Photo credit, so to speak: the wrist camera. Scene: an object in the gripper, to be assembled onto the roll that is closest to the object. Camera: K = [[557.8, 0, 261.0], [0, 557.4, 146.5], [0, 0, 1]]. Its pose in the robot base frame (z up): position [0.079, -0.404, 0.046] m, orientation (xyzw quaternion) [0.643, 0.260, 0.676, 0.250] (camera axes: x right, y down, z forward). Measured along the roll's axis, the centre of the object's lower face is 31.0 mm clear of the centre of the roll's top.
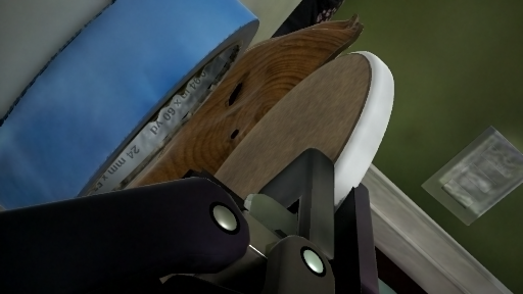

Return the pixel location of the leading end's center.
(253, 176)
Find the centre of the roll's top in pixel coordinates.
(161, 133)
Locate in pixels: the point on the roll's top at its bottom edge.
(57, 245)
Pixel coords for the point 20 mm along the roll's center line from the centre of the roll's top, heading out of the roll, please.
(207, 175)
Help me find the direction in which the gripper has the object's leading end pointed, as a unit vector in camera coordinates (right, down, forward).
[-0.75, -0.61, -0.24]
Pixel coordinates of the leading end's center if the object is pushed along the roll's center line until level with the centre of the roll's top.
(180, 109)
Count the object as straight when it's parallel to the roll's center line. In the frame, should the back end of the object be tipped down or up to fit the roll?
down
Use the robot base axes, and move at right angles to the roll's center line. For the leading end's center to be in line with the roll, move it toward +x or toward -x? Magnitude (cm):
Can't tell exactly from this view: somewhere between 0.10 cm +x and 1.20 cm +x. A closer look or another angle would help.
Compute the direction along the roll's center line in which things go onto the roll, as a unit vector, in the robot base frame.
[0.00, 0.00, -1.00]
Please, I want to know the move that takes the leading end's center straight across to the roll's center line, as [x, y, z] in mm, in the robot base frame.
[5.4, -9.8, 0.0]
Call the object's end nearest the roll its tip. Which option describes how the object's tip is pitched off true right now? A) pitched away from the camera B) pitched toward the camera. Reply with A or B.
B
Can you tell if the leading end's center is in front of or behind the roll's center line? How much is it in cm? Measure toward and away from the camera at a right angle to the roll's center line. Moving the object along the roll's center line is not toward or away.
Can't tell exactly from this view: probably between 0.70 cm in front and 0.50 cm behind. A closer look or another angle would help.
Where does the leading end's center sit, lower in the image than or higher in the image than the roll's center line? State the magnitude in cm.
0.95 cm higher
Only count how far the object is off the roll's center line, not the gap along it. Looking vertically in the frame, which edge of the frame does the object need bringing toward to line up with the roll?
The bottom edge
